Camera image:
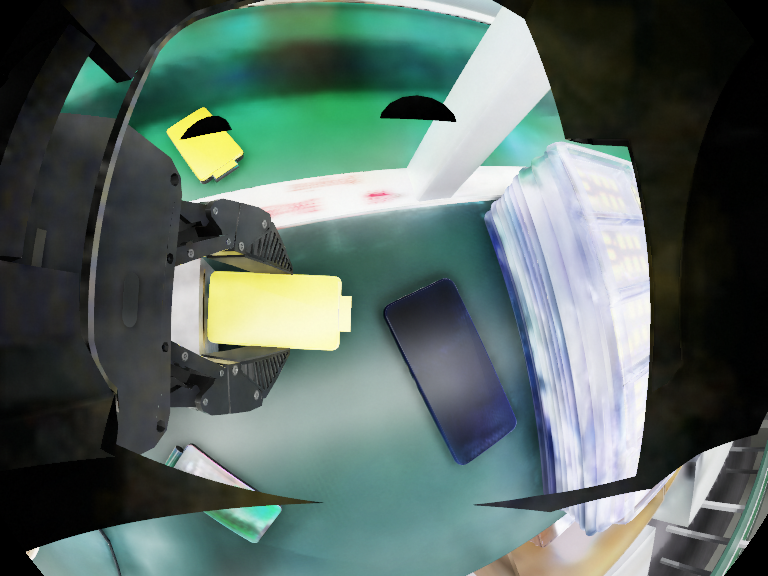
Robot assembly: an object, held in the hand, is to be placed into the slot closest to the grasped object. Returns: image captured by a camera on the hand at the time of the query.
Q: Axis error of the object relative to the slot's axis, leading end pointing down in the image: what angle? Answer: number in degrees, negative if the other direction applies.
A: -5.6

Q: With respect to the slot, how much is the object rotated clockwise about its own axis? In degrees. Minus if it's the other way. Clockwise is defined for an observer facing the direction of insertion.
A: -8.5

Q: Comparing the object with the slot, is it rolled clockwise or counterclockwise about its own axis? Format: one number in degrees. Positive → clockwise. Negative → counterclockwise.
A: -8.5

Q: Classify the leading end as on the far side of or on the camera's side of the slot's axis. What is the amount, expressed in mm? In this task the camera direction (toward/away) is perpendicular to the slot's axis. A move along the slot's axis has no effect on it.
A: Can't tell exactly from this view: probably between 12.0 mm to the camera's side and 2.0 mm to the camera's side. A closer look or another angle would help.

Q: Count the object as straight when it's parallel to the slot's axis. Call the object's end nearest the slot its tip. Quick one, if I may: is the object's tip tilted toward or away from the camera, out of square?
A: Away

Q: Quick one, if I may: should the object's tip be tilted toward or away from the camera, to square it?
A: Toward

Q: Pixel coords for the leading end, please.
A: (208, 306)

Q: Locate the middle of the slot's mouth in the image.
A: (203, 307)

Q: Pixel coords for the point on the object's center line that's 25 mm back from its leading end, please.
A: (240, 308)

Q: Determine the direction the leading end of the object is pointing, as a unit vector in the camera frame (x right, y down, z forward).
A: [-0.99, -0.05, -0.15]

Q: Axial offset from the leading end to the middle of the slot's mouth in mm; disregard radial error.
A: 5.0 mm

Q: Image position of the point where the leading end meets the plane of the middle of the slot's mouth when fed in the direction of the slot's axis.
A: (201, 306)
